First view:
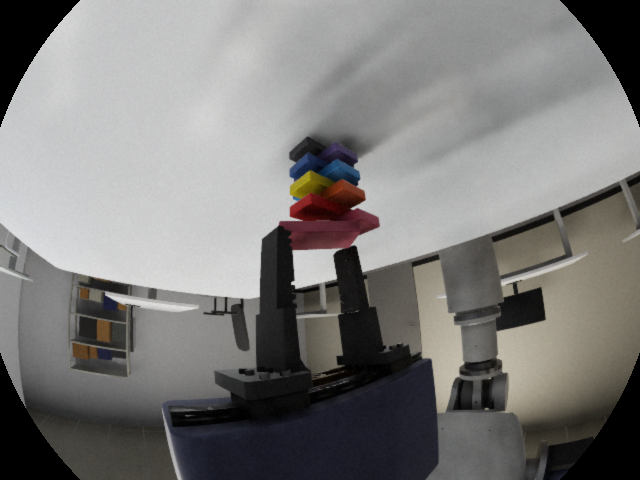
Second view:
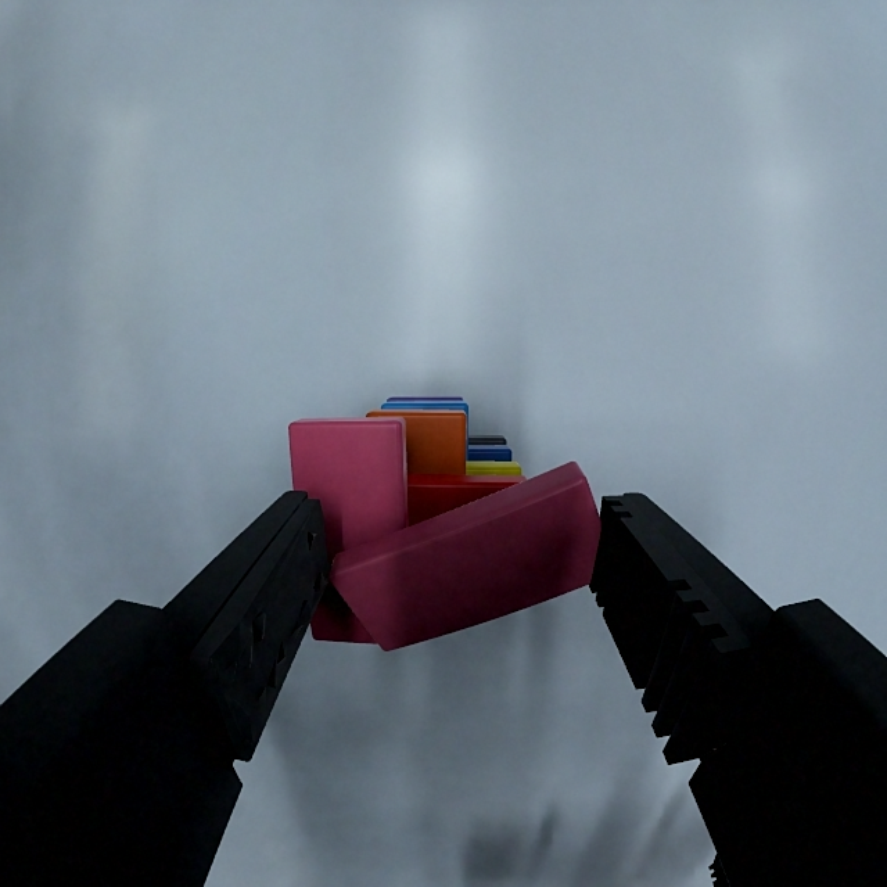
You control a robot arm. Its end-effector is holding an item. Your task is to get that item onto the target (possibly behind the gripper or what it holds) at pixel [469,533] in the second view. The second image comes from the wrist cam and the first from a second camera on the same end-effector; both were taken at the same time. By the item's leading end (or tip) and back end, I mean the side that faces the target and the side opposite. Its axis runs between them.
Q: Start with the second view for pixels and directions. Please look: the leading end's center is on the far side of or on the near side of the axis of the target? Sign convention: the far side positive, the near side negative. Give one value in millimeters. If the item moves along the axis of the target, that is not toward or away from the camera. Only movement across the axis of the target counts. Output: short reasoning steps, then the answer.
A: The second view: leading end at (472, 555), target at (469, 533)
The first view: leading end at (316, 230), target at (315, 215)
Let g be the gap along the axis, d the offset away from the second view's camera, and s the offset to the right in the second view
s ≈ 0.2 mm
In the second view it looks 3.7 mm out along the axis: 0.37 g + 0.93 d = 3.7
In the first view it looks 7.9 mm out along the axis: 0.9 g - 0.36 d - 0.26 s = 7.9
Solving: g = 9.0 mm, d = 0.4 mm
Final answer: 0.4
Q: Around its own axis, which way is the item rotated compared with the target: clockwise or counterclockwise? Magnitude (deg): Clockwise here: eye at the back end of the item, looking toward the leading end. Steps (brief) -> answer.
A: Across its leading end, its midline runs from (362, 593) to (592, 507)
Matched to the target, that would run from (345, 551) to (595, 553)
So it's rolled about 26° counterclockwise
Final answer: counterclockwise, 26°
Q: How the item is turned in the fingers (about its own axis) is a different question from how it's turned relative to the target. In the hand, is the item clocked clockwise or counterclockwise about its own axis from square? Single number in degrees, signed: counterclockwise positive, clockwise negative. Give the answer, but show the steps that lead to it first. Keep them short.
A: Across its leading end, its midline runs from (362, 593) to (592, 507)
Square in the fingers, that would run from (345, 552) to (595, 552)
So it's rolled about 25° counterclockwise
Final answer: 25
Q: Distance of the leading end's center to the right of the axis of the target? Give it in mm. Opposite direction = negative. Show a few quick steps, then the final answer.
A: Leading end at (472, 555), target at (469, 533)
Gap along the axis ≈ 9.0 mm
Pushed straight on, it lands at (470, 535)
Its miss has a component of 0.9 px right
Scale that way ≈ 5.39 px/mm
Offset = 0.9 / 5.39 = 0.2 mm
Final answer: 0.2
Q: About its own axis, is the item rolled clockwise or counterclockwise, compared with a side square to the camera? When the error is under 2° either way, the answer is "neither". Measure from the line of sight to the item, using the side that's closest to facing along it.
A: counterclockwise
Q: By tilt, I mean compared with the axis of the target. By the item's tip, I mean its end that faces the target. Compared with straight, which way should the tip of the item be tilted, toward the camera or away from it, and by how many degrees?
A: Away from the camera, 11°
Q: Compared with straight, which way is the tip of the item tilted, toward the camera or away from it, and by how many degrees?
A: Toward the camera, 11°
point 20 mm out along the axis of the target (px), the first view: (317, 250)
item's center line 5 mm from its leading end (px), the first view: (318, 238)
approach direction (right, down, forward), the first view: [-0.06, -0.94, 0.35]
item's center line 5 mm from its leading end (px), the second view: (473, 573)
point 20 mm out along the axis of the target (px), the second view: (473, 584)
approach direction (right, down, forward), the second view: [0.02, -0.18, 0.98]
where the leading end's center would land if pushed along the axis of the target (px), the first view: (315, 215)
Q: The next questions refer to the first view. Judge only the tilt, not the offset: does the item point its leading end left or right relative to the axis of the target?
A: left
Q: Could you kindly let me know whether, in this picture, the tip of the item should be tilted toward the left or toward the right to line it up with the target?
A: The tip should be tilted toward the right.
